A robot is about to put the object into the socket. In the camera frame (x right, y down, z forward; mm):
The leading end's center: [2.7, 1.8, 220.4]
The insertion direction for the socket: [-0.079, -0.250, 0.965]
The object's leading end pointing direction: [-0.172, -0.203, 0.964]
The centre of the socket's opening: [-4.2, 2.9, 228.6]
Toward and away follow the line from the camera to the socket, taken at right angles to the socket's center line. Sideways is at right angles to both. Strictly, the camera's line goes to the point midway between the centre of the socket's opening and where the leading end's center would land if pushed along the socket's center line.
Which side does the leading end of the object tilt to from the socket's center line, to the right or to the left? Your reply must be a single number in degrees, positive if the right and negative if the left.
-6
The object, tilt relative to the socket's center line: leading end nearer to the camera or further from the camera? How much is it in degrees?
further, 1 deg
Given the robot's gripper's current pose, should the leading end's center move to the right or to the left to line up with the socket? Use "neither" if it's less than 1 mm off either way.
left
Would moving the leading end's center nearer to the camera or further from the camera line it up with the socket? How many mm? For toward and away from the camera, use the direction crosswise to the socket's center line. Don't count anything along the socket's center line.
further, 1 mm
